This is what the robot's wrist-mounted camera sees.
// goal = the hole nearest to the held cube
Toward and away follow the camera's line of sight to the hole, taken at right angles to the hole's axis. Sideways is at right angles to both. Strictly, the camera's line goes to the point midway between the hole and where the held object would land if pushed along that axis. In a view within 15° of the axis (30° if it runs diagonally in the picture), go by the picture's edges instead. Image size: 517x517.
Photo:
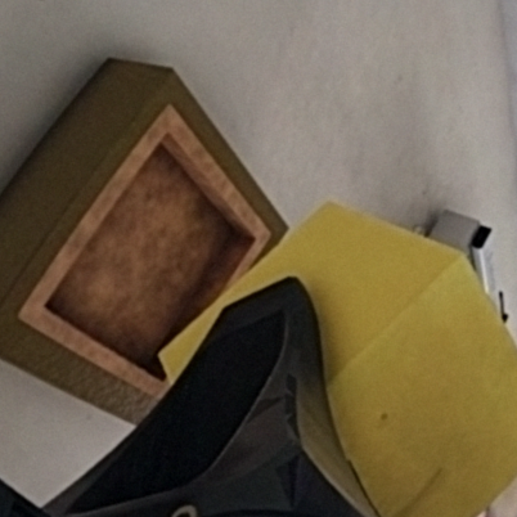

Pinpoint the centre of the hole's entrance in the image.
[163, 268]
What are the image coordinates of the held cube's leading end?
[307, 350]
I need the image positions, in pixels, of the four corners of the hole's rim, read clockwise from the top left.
[167, 131], [257, 238], [163, 382], [42, 308]
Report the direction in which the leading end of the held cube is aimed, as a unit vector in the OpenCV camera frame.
[-0.40, -0.27, 0.88]
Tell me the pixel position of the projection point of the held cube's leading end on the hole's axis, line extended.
[289, 333]
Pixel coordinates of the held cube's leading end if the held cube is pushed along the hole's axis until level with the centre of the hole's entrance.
[185, 286]
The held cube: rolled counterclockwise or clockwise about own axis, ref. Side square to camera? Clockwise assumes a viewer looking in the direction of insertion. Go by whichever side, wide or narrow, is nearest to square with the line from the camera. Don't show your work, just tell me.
clockwise
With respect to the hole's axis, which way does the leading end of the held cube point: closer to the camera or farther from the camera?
farther
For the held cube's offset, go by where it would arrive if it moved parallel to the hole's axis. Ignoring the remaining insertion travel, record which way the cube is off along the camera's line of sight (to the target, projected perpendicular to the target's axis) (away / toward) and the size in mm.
Away, 13.0 mm
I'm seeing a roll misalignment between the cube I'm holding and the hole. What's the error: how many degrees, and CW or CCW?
7° CW
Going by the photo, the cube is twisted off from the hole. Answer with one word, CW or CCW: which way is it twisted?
CW
